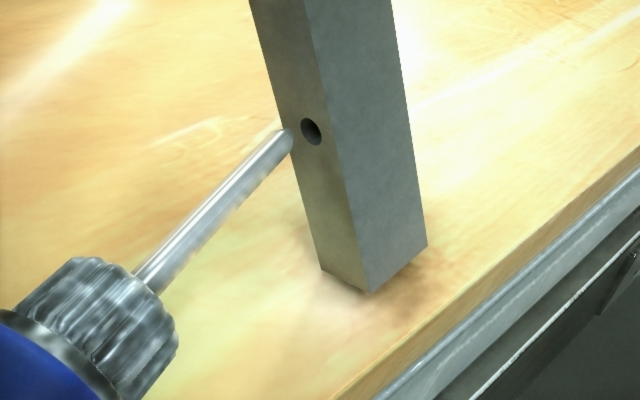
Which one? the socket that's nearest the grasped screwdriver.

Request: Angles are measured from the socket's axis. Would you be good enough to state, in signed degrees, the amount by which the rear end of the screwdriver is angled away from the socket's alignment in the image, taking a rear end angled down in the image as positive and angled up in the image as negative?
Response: +11°
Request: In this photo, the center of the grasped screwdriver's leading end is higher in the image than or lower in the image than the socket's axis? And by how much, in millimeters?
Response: higher, 2 mm
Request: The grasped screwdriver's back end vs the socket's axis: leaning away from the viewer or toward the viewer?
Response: toward
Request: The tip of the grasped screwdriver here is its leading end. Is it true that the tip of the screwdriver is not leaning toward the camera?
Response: Yes
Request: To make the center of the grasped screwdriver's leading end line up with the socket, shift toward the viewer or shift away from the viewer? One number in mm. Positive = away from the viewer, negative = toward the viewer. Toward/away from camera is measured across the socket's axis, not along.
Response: 2
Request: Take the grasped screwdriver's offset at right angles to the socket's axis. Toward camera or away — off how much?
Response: 2 mm toward the camera.
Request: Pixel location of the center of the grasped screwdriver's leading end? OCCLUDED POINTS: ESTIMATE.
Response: (288, 133)
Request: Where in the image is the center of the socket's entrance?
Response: (310, 131)
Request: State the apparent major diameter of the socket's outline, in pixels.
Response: 30 px
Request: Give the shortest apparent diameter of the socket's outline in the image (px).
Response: 17 px
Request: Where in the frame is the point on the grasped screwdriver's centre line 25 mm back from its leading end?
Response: (230, 193)
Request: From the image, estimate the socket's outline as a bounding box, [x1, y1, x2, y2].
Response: [300, 117, 321, 145]
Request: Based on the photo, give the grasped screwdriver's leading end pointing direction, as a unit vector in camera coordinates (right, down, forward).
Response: [0.45, -0.57, 0.69]
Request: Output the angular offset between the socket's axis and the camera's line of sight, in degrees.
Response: 56 degrees
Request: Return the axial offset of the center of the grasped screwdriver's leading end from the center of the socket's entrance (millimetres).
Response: 7 mm
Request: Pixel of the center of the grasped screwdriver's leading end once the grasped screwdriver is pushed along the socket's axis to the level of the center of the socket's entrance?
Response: (309, 121)
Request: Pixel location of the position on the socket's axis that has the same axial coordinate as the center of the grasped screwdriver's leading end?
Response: (289, 144)
